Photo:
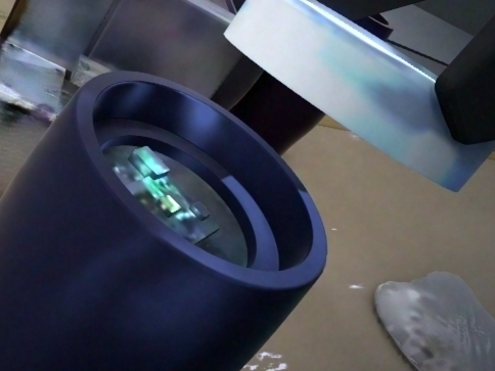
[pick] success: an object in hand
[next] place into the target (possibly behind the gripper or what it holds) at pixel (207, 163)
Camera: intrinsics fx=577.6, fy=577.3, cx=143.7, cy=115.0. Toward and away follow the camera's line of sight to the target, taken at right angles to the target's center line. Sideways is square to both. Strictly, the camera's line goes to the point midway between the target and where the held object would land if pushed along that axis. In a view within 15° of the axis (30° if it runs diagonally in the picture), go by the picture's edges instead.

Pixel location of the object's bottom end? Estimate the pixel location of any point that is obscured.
(335, 106)
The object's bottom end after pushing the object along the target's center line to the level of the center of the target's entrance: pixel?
(259, 192)
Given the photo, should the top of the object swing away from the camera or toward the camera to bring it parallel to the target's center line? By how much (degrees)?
Toward, 12°
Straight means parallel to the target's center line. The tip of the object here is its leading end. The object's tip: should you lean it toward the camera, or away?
away
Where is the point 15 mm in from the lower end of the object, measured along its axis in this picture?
(377, 50)
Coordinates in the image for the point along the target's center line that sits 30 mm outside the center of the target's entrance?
(282, 68)
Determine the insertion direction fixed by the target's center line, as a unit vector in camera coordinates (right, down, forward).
[-0.50, 0.73, 0.46]
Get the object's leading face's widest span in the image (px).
282 px
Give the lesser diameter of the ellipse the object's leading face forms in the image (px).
19 px
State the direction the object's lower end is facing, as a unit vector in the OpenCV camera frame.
[-0.53, 0.81, 0.26]
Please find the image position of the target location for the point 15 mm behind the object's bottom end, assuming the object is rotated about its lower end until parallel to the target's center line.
(381, 54)
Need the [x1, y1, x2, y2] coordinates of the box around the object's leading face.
[224, 33, 457, 192]
